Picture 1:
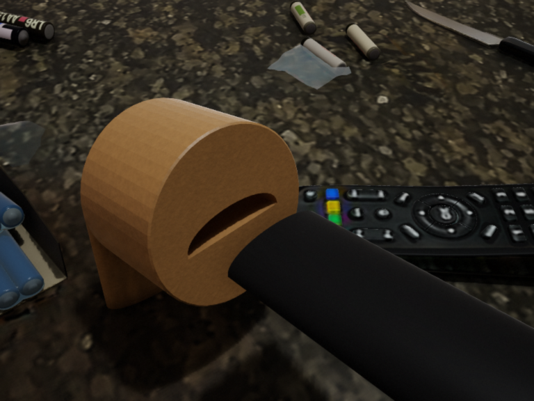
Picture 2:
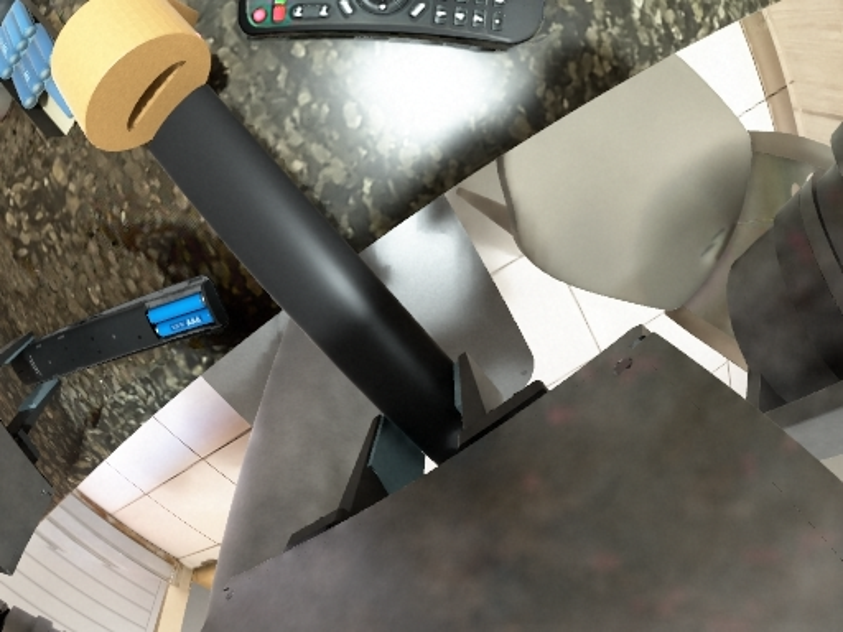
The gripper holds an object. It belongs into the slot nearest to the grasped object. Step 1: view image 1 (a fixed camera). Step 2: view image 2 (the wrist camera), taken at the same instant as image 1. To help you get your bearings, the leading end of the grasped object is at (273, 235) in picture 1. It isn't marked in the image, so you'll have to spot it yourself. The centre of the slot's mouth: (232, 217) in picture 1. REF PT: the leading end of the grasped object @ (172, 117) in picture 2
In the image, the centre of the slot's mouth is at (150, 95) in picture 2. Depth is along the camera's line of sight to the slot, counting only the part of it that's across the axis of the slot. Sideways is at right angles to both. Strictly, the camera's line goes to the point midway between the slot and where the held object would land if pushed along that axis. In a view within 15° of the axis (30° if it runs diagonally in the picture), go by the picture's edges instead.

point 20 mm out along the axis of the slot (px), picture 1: (274, 238)
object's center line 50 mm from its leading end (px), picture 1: (408, 316)
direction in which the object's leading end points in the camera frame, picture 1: [-0.68, -0.37, 0.64]
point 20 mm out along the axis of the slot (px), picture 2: (171, 123)
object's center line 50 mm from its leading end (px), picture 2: (242, 201)
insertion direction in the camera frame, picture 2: [-0.65, -0.74, -0.15]
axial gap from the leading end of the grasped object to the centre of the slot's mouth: 18 mm
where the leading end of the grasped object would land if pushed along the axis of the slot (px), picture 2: (153, 92)
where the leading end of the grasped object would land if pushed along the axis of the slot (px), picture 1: (236, 217)
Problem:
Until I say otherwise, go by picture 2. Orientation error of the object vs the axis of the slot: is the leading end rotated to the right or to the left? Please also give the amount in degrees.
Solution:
left, 0.5°
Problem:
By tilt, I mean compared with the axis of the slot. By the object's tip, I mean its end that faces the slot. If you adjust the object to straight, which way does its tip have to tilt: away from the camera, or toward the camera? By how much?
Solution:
Away from the camera, 4.3 degrees
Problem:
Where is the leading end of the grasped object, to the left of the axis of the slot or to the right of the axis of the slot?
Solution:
right
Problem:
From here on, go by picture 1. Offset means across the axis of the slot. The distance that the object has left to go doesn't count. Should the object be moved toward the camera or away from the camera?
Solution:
toward the camera
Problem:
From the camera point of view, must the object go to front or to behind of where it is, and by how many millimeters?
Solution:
To front, 1 mm
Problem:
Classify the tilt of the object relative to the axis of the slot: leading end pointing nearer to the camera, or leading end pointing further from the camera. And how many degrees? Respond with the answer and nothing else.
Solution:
nearer, 2.3°
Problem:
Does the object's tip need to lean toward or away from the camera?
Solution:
It needs to lean away from the camera.
